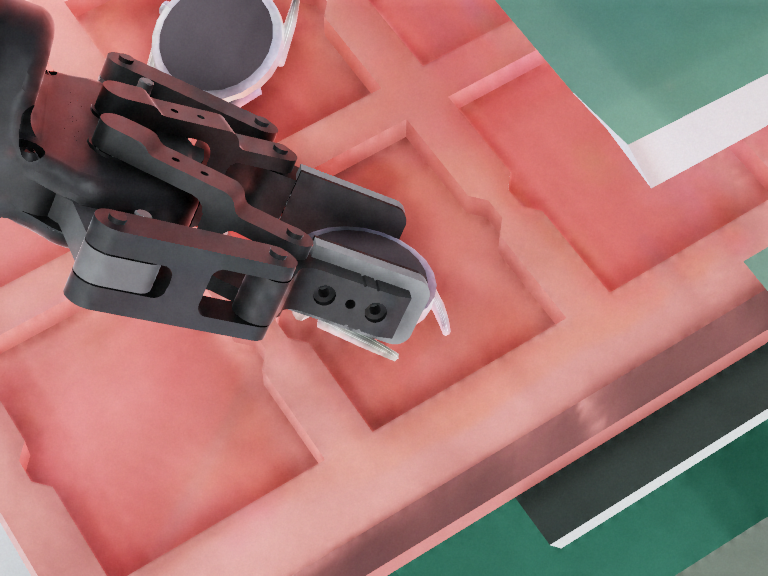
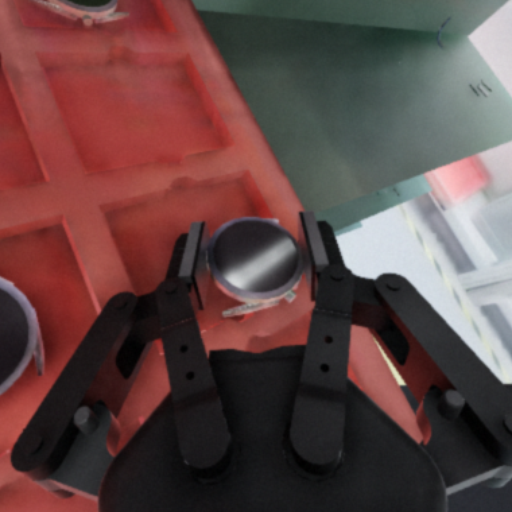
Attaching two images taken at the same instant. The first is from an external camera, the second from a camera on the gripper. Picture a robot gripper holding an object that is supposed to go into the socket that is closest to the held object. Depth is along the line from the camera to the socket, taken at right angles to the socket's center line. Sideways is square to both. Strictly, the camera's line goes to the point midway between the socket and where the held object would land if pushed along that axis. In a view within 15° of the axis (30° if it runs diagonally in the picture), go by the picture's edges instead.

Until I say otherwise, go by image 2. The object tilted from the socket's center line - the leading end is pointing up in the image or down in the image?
down
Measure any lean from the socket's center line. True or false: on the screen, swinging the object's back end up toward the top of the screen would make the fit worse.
True
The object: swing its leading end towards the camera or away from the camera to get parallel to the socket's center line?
towards
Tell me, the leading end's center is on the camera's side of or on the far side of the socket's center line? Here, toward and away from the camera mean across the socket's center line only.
far side
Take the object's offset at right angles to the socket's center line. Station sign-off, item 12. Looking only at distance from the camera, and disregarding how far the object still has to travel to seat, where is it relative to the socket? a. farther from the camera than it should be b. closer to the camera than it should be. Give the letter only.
a
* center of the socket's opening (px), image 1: (390, 267)
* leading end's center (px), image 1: (356, 297)
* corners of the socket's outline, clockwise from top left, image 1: (207, 223), (417, 112), (578, 312), (360, 439)
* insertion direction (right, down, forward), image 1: [-0.01, 0.50, 0.86]
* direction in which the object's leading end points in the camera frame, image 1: [-0.20, 0.76, 0.61]
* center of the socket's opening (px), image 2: (212, 245)
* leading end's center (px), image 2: (252, 265)
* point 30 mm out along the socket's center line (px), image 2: (238, 223)
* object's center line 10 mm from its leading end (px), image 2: (255, 254)
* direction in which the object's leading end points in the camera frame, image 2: [-0.10, 0.62, 0.78]
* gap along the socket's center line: 11.8 mm
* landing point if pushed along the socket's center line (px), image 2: (241, 271)
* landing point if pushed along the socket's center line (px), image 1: (356, 315)
